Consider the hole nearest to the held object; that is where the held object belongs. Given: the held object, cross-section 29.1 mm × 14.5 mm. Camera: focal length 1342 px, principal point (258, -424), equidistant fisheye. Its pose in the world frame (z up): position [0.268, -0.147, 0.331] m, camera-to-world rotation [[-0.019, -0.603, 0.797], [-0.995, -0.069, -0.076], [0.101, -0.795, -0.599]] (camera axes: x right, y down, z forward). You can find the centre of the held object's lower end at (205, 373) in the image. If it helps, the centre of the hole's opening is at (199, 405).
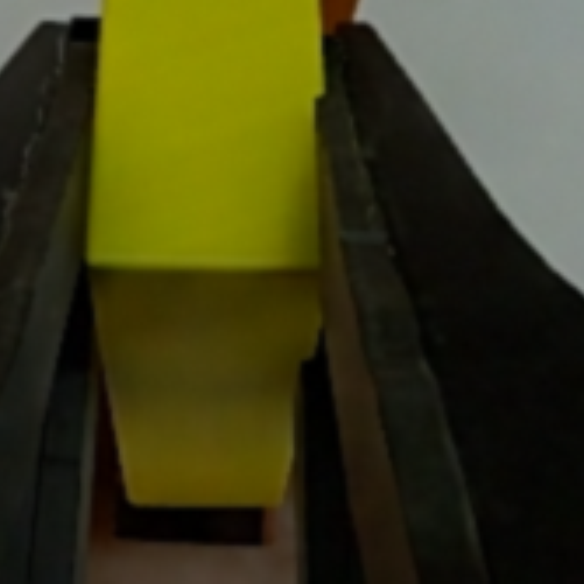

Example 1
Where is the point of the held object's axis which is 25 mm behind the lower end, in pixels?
(206, 277)

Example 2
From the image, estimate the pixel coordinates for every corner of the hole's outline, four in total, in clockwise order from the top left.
(131, 270), (277, 279), (275, 546), (112, 538)

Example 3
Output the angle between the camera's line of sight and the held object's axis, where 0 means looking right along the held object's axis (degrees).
20

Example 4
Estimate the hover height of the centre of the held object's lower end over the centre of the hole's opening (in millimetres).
3.2

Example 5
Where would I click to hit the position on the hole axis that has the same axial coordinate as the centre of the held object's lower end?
(201, 396)

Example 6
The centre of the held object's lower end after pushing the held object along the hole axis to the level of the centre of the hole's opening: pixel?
(203, 382)

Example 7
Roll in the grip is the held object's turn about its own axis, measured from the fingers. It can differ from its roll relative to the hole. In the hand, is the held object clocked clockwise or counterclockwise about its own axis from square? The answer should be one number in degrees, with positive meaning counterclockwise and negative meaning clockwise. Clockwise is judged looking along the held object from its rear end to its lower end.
1

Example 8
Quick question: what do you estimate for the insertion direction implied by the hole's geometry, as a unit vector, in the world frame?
[0.00, 0.00, -1.00]

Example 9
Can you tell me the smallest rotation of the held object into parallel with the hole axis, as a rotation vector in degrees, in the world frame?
[4, -1, 0]

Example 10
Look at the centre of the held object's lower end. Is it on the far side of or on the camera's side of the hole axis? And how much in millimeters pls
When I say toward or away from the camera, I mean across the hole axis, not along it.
2.6 mm to the far side

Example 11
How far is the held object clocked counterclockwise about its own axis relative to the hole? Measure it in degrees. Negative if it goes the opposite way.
2

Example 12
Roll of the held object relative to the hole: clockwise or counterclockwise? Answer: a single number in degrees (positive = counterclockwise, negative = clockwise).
2

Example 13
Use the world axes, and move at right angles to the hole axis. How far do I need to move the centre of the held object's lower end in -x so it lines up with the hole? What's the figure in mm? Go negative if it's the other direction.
2.6

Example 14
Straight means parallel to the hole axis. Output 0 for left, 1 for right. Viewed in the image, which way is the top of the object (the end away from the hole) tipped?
0
